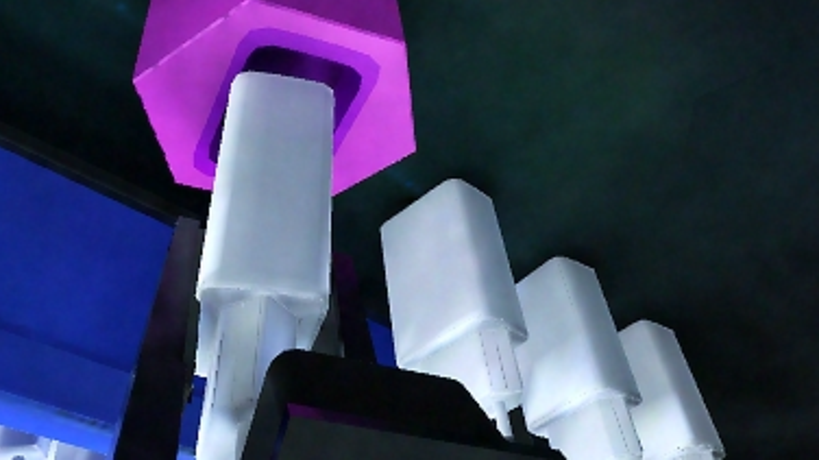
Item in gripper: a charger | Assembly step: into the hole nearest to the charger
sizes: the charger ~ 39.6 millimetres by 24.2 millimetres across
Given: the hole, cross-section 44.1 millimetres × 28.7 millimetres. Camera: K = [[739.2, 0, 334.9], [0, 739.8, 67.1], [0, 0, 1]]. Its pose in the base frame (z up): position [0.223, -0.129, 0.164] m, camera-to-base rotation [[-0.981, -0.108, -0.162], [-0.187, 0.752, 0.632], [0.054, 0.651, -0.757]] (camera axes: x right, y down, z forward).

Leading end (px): [273, 129]
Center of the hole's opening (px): [282, 119]
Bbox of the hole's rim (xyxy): [202, 39, 369, 186]
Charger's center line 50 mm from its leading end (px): [254, 319]
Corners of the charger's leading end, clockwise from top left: [235, 64], [339, 81], [306, 184], [216, 171]
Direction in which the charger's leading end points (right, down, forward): [0.02, -0.69, 0.72]
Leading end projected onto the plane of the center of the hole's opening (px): [274, 118]
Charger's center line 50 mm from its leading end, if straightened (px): [271, 312]
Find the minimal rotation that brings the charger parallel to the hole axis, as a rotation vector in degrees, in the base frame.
[4, -3, 0]
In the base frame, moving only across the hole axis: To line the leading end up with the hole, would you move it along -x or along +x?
-x
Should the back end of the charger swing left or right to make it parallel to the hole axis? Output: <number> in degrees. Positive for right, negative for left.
3.9
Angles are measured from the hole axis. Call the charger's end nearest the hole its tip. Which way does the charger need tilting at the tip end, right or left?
Left
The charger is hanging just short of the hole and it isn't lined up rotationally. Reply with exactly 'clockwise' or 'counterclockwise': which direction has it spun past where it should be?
counterclockwise
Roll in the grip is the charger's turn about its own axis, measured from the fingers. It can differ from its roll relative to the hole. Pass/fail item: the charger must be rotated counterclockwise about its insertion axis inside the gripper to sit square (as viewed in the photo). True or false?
False
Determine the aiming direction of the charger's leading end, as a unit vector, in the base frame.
[-0.06, -0.06, -1.00]
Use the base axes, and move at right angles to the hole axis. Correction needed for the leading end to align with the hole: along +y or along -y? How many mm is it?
-y, 0.2 mm
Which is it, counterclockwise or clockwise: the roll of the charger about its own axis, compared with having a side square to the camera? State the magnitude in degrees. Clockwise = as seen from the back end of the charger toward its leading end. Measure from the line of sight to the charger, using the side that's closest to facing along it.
Clockwise, 5.2°
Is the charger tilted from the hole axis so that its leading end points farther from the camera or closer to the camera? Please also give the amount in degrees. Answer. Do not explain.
Closer, 3.1°
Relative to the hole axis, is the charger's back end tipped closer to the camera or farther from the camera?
Farther
